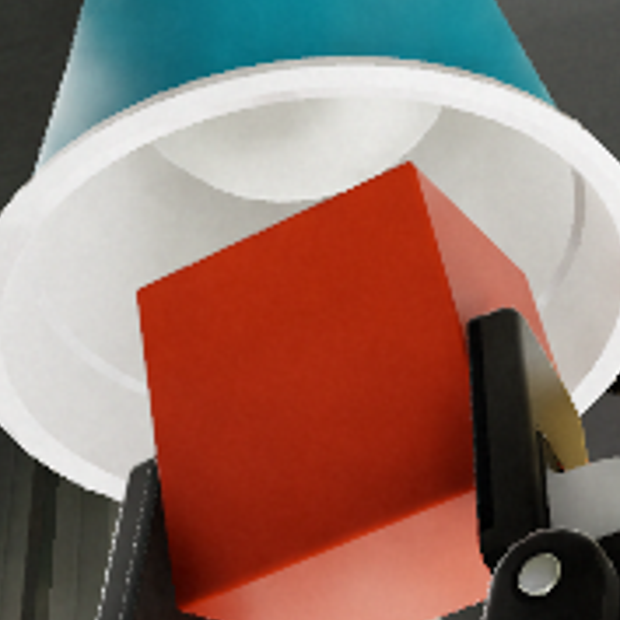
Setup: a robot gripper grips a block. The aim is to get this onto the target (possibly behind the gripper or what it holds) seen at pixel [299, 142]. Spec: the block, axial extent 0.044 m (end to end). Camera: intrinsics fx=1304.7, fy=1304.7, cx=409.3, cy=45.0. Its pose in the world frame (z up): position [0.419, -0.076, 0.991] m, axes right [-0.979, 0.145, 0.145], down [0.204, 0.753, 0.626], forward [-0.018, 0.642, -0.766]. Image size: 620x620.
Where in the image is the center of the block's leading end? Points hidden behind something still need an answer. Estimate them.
(341, 279)

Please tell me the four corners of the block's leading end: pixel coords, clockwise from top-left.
(132, 288), (409, 156), (526, 271), (287, 378)

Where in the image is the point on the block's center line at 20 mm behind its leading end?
(371, 405)

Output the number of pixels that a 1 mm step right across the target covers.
5.9

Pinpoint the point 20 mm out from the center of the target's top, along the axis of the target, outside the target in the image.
(310, 228)

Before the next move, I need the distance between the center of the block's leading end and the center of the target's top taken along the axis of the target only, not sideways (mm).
35.4

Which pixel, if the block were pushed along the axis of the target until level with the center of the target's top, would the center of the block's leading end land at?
(319, 119)

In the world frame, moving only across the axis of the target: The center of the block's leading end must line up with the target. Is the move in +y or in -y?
+y

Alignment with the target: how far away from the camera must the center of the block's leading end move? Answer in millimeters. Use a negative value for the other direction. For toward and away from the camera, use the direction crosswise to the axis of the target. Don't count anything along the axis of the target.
+4.7

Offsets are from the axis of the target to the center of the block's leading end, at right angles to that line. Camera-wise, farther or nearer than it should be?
Nearer

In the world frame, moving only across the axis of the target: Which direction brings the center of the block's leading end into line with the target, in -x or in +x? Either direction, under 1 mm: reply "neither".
+x

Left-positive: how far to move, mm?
3.8 mm

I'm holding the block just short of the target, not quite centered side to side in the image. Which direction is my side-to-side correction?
Leftward.

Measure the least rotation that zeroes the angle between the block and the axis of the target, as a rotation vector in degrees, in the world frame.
[13, 4, 0]

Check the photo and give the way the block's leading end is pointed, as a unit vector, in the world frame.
[0.06, -0.22, -0.97]

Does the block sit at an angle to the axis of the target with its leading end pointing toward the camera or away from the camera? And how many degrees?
12 degrees toward

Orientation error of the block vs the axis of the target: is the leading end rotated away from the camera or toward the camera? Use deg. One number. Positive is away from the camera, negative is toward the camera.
-12

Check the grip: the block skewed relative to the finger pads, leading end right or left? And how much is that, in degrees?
1 degree left

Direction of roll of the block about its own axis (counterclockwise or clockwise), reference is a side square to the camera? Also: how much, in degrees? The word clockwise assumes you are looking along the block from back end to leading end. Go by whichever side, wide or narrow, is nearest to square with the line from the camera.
21 degrees counterclockwise

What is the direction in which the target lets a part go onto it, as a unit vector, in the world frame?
[0.00, 0.00, -1.00]
